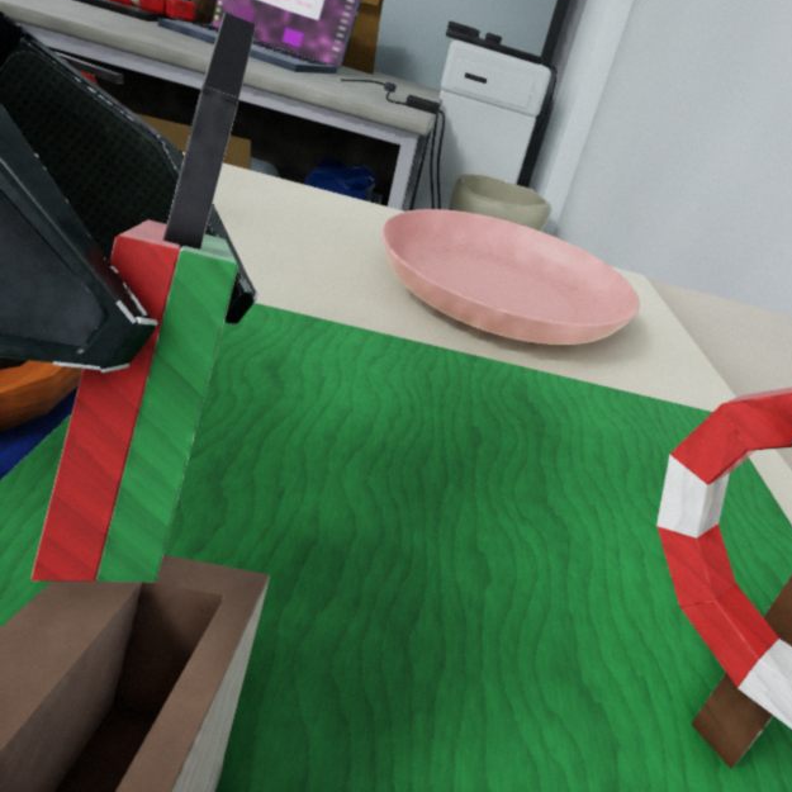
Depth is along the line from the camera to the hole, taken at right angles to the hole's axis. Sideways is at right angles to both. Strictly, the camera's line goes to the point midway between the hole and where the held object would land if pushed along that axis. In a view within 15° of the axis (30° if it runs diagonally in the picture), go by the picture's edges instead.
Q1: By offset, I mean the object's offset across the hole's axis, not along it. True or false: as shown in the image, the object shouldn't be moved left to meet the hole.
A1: True
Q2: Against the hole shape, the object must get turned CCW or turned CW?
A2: CW
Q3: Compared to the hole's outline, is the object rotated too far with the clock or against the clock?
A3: against
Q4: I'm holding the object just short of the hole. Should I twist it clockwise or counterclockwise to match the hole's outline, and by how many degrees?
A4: Clockwise, 19 degrees.
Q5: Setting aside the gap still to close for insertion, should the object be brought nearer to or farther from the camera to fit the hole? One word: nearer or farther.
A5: nearer
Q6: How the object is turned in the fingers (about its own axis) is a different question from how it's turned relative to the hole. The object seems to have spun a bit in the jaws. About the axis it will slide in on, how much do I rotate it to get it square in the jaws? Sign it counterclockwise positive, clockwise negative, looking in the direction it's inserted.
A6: -19°
